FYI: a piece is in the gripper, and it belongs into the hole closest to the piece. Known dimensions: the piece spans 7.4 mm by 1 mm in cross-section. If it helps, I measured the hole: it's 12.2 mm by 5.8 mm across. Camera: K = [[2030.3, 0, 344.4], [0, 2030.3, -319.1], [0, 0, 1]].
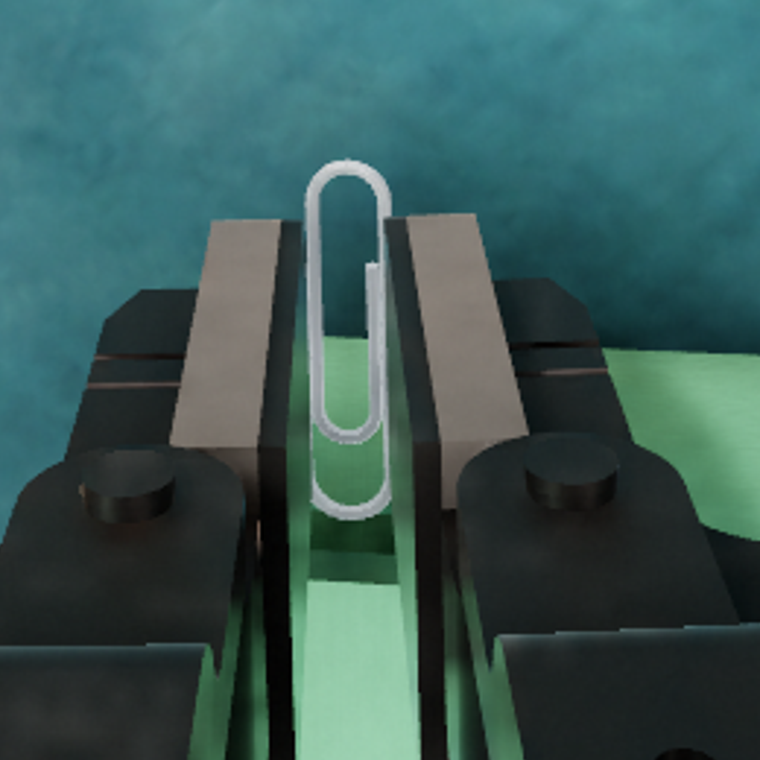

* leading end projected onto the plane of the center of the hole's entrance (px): (350, 530)
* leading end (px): (350, 519)
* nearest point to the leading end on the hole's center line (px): (352, 520)
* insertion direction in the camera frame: [0.03, 0.99, 0.10]
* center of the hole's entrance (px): (353, 531)
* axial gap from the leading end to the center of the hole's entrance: 0.9 mm
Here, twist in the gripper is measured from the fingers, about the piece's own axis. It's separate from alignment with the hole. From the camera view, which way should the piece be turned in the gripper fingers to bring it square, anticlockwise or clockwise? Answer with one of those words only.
anticlockwise
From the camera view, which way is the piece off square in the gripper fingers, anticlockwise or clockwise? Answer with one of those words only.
clockwise
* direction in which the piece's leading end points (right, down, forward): [0.03, 0.99, 0.11]
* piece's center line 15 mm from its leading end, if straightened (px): (344, 327)
